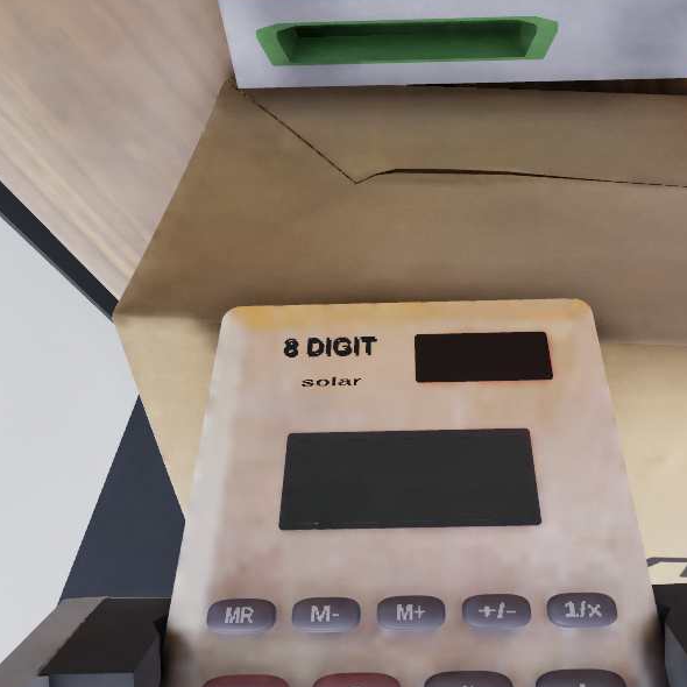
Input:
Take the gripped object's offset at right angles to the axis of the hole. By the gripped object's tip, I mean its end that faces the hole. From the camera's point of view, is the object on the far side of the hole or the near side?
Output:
The far side
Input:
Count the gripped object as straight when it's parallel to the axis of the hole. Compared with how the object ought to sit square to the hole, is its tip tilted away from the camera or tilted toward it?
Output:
Toward it
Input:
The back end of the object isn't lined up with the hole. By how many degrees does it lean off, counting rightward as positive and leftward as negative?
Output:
+3°
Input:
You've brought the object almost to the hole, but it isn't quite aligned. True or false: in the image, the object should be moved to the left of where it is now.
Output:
True
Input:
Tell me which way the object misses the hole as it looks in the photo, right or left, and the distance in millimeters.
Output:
Right, 2.1 millimeters
